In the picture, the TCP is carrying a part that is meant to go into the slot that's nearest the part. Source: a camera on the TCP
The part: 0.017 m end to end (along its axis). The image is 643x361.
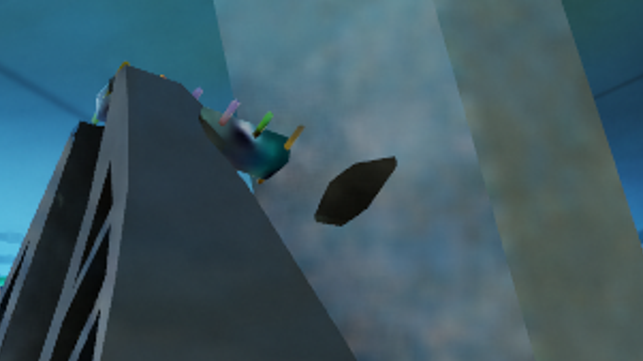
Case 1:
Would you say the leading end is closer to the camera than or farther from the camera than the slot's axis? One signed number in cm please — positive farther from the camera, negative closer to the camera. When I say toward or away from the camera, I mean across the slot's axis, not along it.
0.06

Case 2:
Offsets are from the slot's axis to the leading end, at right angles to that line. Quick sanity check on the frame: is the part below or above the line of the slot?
Above

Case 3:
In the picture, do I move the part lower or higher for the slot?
Move it lower in the picture.

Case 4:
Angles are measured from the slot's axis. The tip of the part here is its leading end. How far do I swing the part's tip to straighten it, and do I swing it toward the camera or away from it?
14°, away from the camera

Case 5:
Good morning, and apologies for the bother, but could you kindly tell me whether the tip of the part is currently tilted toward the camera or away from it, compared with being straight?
Toward
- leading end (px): (290, 158)
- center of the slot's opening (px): (355, 190)
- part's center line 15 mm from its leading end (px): (126, 98)
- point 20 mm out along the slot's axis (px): (166, 155)
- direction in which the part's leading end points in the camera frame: [0.80, 0.39, 0.46]
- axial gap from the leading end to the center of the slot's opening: 0.72 cm
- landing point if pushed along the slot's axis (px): (354, 171)
